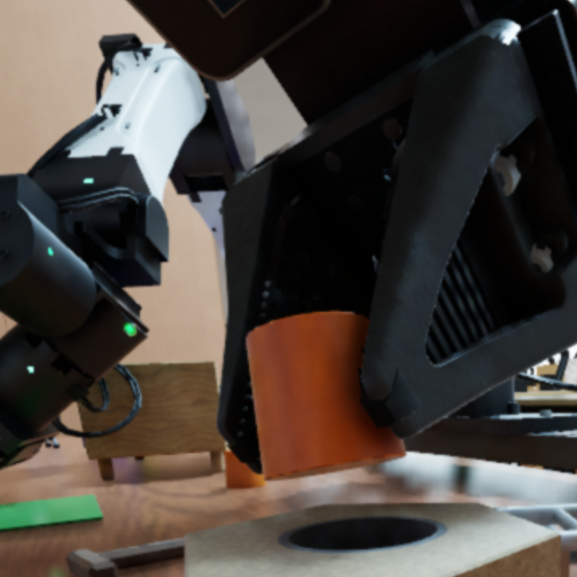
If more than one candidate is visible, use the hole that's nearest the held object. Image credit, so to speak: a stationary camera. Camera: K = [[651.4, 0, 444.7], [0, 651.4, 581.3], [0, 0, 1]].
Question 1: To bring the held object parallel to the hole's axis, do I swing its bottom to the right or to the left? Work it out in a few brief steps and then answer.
Bottom at [336, 468]
20 mm back along its center line: [316, 370]
If it were straight, that would be at [327, 368]
The difference has a component of 11.6 px to the left
At about 5.01 px/mm, that's 11.6 / 5.01 = 2.3 mm
Its tail end leans asin(2.3 / 20) = 7° that way, so its bottom points to the right
=> left
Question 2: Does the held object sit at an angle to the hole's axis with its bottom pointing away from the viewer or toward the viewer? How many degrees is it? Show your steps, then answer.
If it were straight, the held object would be seen about 84° from end-on
It's seen about 93° from end-on
Its tail end leans 93 - 84 = 9° away from the viewer, so its bottom points toward the viewer
=> toward, 9 degrees
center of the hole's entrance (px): [363, 532]
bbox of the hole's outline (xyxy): [288, 517, 436, 550]
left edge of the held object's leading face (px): [264, 481]
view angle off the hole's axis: 78 degrees
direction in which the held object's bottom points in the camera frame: [0.18, 0.97, 0.15]
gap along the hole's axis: 13.2 mm
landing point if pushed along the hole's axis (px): [341, 530]
